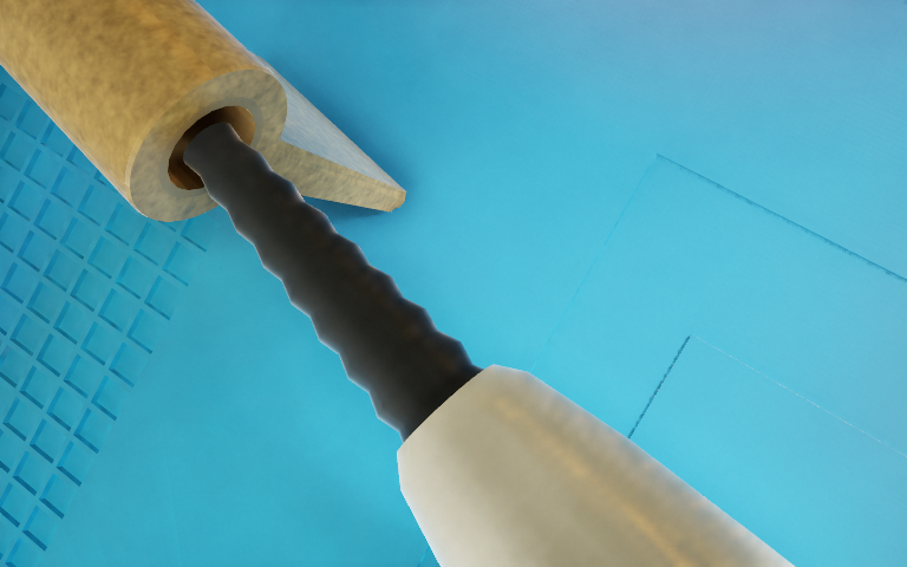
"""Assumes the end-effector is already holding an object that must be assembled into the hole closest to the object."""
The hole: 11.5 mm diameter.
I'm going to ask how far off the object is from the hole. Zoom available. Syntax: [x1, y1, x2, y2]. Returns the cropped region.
[50, 0, 500, 450]
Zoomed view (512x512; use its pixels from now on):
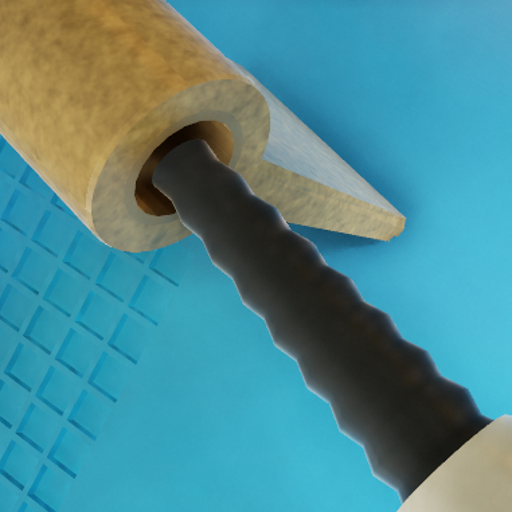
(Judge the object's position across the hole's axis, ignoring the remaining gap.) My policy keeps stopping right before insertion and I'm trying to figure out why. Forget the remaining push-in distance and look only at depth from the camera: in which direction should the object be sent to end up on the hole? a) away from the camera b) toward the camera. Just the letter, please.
a
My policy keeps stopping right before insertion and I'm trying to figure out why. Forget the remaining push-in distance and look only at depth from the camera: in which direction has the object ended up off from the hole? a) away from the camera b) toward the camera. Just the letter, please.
b
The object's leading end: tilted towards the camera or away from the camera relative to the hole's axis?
Towards
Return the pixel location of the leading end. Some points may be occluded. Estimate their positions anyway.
(180, 164)
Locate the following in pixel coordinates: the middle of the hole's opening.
(185, 169)
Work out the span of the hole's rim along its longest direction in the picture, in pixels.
119 px
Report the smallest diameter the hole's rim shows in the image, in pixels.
68 px
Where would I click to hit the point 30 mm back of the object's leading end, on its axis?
(390, 398)
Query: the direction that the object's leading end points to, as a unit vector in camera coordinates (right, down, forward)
[-0.67, -0.72, 0.19]
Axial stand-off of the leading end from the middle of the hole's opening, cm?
0.1 cm
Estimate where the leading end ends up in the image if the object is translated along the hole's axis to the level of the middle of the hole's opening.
(173, 156)
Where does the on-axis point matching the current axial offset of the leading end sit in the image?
(192, 176)
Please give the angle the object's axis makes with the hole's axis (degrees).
7°
